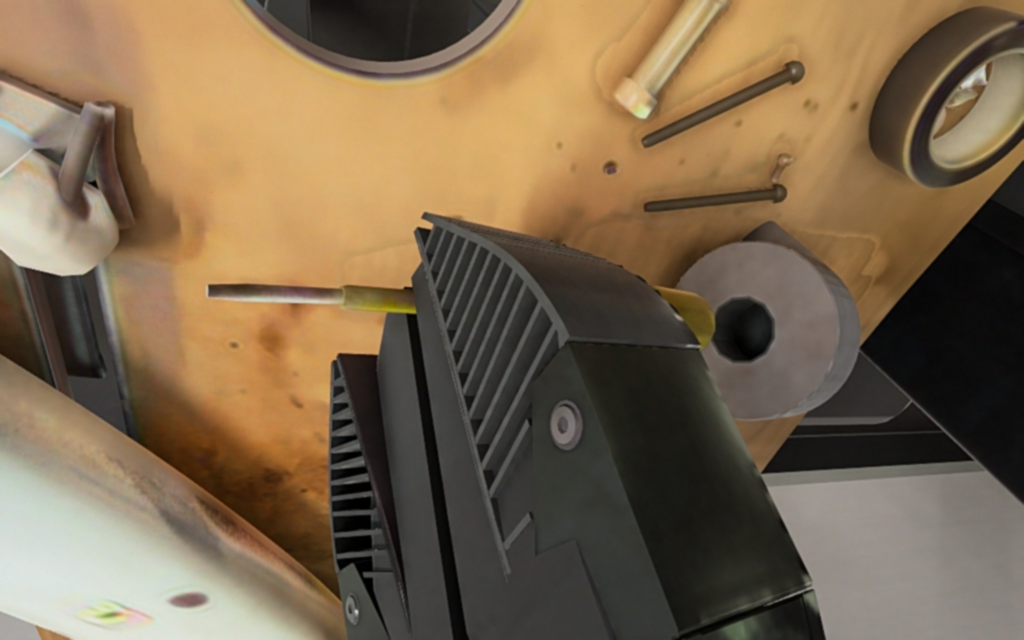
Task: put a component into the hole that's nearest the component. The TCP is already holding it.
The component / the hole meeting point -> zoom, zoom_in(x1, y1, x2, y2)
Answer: zoom_in(570, 220, 810, 460)
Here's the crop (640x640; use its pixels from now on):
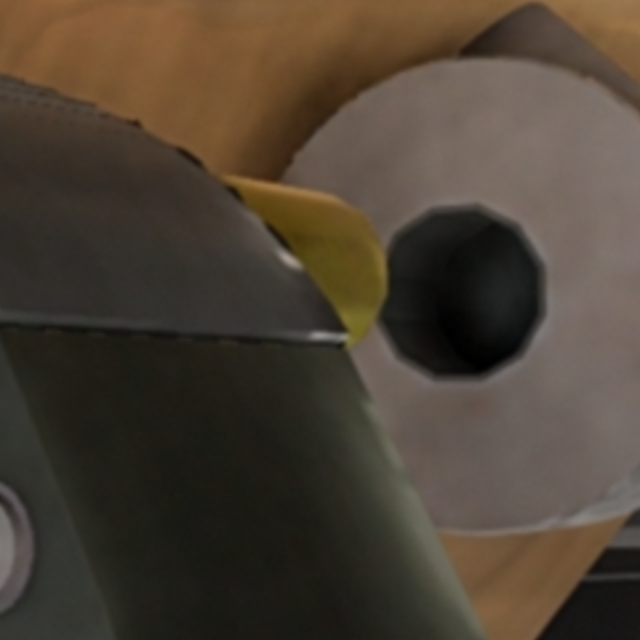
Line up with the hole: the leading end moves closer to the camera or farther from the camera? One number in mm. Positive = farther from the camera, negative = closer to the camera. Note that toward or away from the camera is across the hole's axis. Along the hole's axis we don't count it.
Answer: 4
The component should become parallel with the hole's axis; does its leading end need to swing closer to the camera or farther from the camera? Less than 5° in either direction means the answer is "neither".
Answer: Farther
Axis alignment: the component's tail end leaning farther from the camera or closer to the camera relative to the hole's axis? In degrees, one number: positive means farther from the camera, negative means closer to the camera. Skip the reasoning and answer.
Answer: 7
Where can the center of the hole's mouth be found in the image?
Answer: (456, 293)
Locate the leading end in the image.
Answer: (322, 277)
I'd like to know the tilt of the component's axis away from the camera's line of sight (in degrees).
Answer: 36°
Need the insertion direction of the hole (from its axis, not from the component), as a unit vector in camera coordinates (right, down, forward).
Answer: [0.71, 0.07, 0.70]
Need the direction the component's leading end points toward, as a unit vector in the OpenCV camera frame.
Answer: [0.79, 0.05, 0.61]
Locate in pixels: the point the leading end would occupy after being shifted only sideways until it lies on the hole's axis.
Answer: (285, 272)
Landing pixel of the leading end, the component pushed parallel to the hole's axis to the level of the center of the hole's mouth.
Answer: (490, 297)
